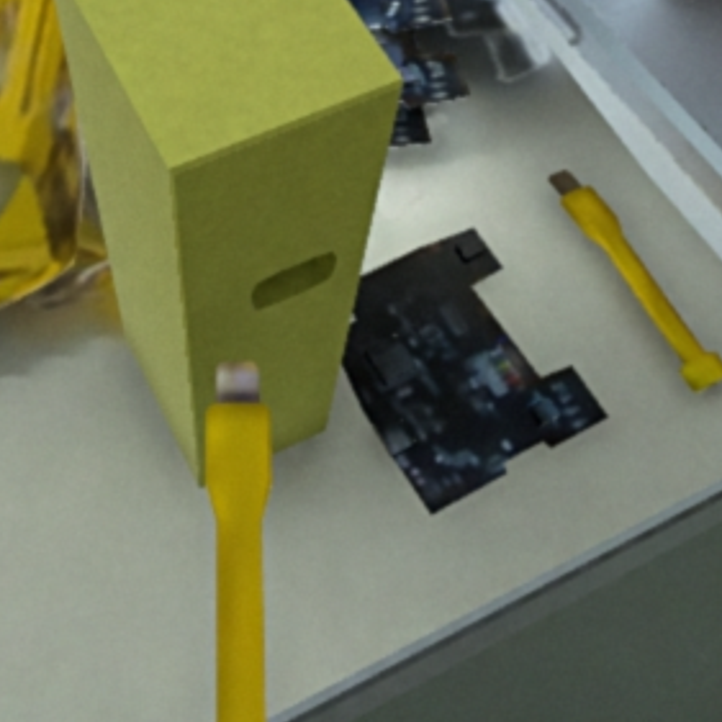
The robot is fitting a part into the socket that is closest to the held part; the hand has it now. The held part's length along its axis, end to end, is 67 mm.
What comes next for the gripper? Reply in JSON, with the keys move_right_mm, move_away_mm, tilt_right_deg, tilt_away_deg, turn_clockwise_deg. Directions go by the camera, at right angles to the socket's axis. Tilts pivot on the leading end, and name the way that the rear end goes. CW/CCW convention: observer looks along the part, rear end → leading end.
{"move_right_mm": 13.8, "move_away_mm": 8.0, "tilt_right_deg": 25, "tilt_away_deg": 6, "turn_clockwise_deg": 0}
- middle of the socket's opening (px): [293, 281]
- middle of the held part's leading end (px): [237, 363]
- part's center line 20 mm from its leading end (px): [238, 493]
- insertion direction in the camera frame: [-0.45, -0.80, 0.40]
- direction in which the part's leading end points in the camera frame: [-0.02, -0.89, 0.45]
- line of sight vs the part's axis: 66 degrees
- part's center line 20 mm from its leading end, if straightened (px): [299, 479]
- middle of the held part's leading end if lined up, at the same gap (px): [325, 336]
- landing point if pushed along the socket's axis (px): [206, 305]
